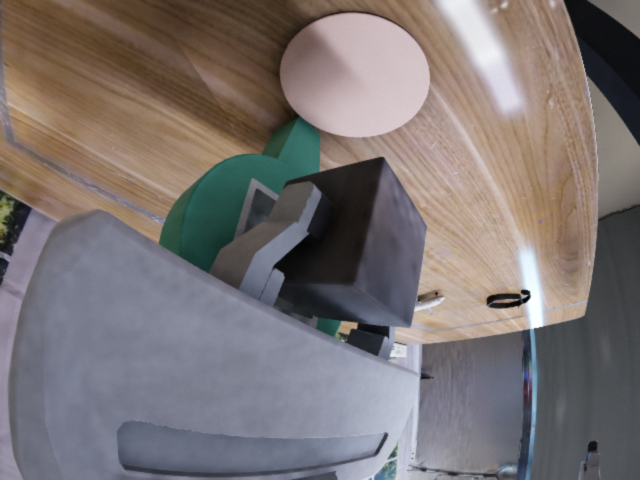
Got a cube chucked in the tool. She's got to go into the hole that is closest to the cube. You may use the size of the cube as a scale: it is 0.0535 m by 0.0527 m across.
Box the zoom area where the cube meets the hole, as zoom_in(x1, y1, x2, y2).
zoom_in(160, 140, 420, 400)
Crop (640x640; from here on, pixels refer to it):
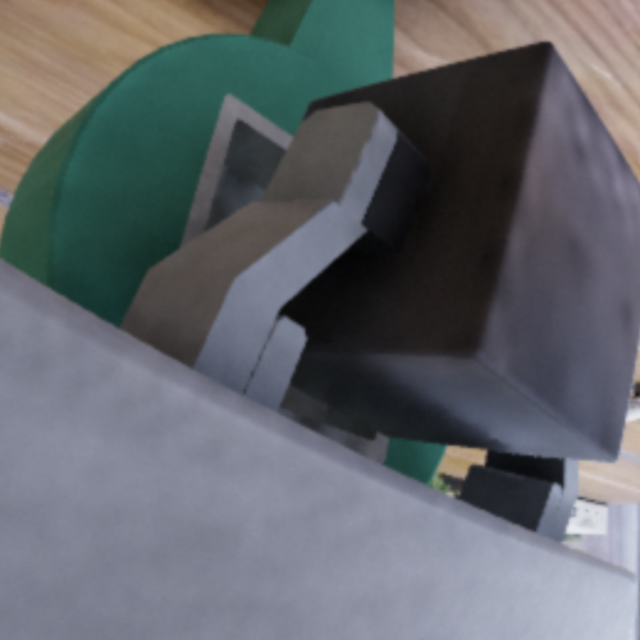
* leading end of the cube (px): (348, 276)
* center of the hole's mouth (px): (306, 284)
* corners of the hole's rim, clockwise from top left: (236, 116), (402, 228), (375, 442), (171, 363)
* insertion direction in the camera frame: [-0.75, 0.23, 0.62]
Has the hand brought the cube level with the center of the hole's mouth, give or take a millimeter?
no
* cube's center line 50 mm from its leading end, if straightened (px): (559, 214)
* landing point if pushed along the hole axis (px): (305, 288)
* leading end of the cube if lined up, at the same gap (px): (348, 272)
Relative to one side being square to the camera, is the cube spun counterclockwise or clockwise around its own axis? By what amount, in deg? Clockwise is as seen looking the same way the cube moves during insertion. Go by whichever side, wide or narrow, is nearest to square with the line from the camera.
clockwise, 30°
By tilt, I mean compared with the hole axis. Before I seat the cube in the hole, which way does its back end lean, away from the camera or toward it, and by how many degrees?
Toward the camera, by 2 degrees.
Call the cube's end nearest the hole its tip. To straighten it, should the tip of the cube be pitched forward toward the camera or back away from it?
The tip should be pitched forward toward the camera.
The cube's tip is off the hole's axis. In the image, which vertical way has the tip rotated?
Up
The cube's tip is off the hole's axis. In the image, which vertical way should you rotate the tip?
Down
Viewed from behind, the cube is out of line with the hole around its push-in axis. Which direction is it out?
Clockwise
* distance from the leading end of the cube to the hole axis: 1.0 mm
